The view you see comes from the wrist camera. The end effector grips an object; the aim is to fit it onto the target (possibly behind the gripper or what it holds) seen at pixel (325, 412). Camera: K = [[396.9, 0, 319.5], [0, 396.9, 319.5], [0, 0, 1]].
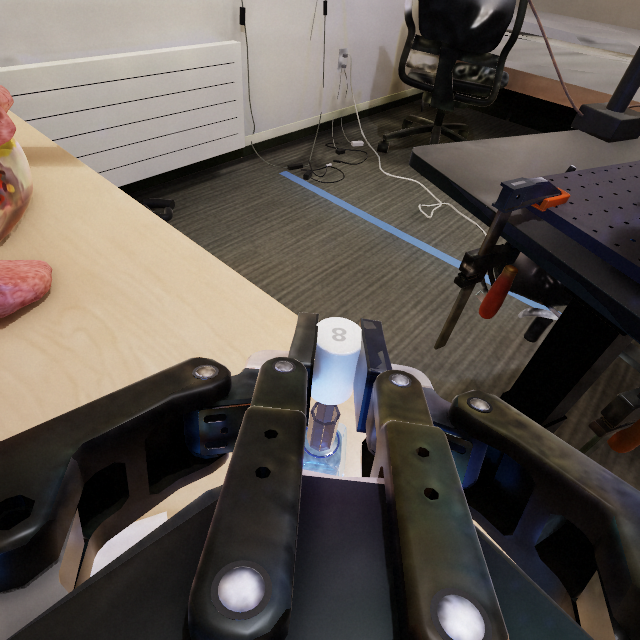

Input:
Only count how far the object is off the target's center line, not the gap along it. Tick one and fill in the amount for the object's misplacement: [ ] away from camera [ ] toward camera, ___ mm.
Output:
Toward camera, 9.3 mm
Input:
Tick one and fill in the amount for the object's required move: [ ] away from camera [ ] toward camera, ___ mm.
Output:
Away from camera, 9.3 mm
